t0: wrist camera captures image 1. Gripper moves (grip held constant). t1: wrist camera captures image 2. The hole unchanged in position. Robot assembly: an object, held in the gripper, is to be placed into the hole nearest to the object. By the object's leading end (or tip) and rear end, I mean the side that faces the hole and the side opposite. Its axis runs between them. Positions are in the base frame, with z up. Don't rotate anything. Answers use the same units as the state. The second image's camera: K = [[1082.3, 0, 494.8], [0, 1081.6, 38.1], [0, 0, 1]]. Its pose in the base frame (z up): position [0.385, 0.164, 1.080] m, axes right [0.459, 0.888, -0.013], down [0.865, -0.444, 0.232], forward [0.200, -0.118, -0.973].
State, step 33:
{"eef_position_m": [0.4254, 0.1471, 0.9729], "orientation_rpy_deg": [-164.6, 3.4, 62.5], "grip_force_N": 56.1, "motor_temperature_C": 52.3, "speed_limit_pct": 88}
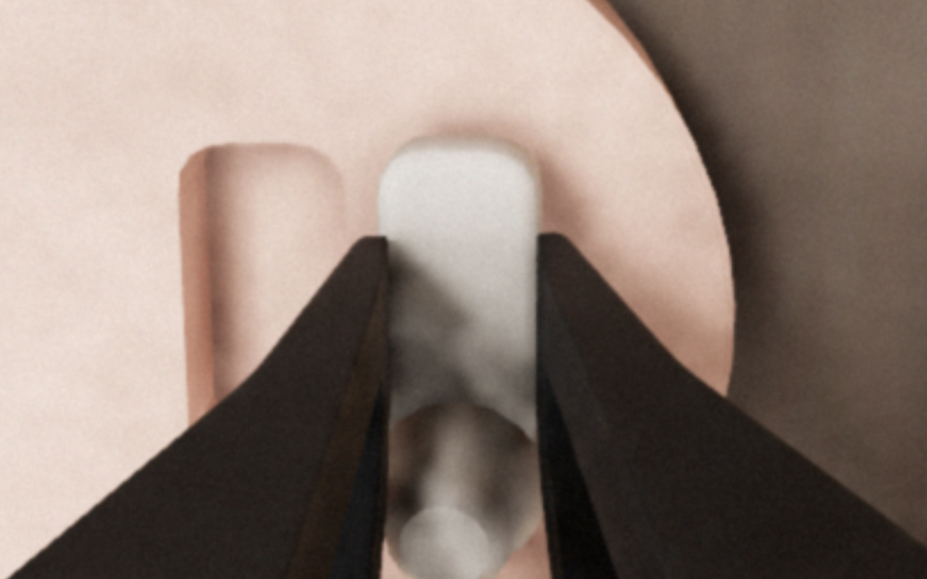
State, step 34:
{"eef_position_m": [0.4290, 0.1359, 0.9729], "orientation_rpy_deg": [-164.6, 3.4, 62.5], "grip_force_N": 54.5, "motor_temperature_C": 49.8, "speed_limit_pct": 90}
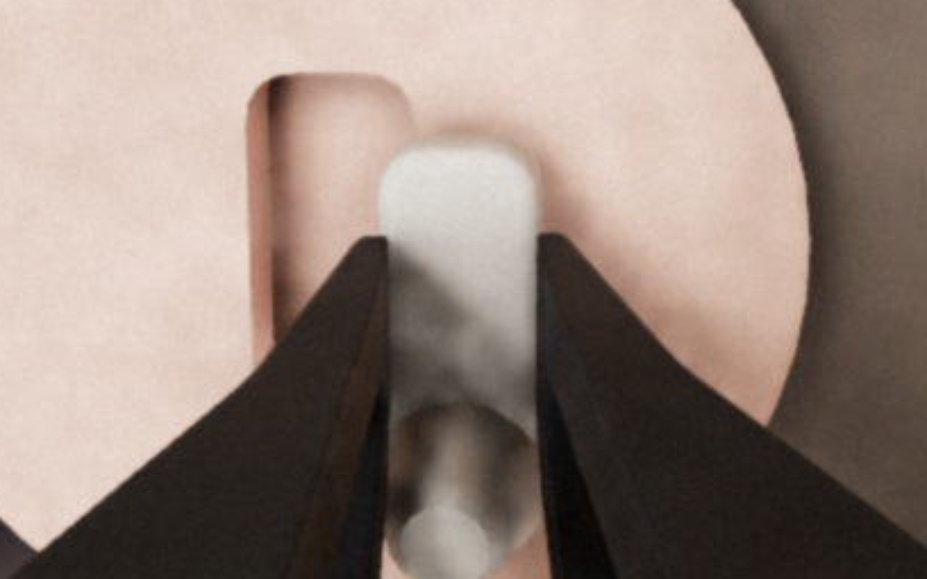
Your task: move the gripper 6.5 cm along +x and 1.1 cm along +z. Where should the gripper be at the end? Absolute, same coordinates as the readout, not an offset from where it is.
[0.4940, 0.1359, 0.9839]
